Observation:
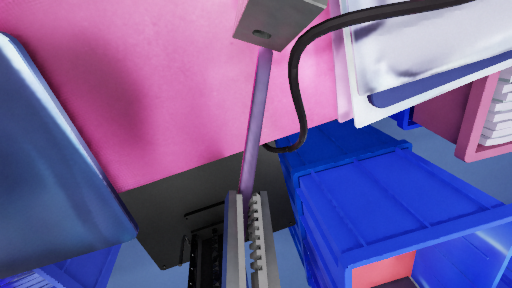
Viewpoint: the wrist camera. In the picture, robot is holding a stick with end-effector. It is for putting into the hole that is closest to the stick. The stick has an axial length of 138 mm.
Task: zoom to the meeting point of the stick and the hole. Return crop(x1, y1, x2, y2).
crop(220, 10, 330, 120)
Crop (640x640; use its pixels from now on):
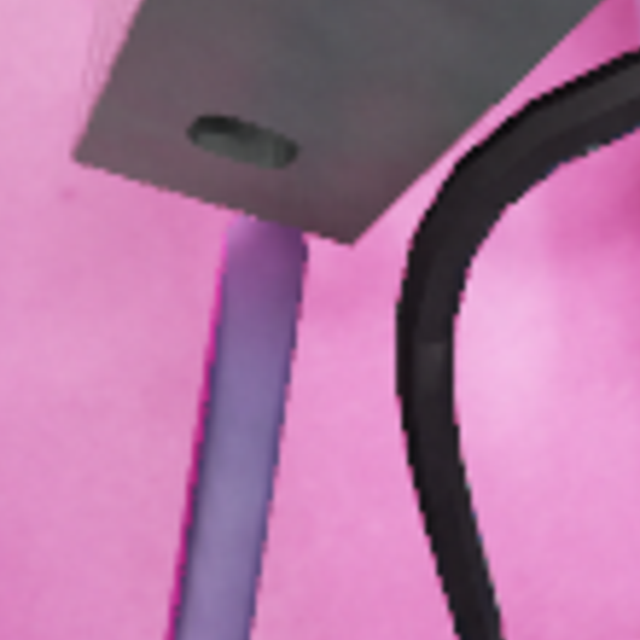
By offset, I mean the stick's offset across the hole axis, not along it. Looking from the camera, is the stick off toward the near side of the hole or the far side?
Far side
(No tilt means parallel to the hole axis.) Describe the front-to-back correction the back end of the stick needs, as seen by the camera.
Leaning toward the camera
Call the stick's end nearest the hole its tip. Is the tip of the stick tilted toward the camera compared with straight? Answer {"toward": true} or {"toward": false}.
{"toward": true}
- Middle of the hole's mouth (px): (243, 142)
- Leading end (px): (269, 223)
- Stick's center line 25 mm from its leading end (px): (224, 532)
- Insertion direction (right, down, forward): [0.16, -0.99, 0.06]
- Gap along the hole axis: 2.0 mm
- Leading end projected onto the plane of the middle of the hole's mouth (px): (273, 199)
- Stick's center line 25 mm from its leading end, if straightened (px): (220, 522)
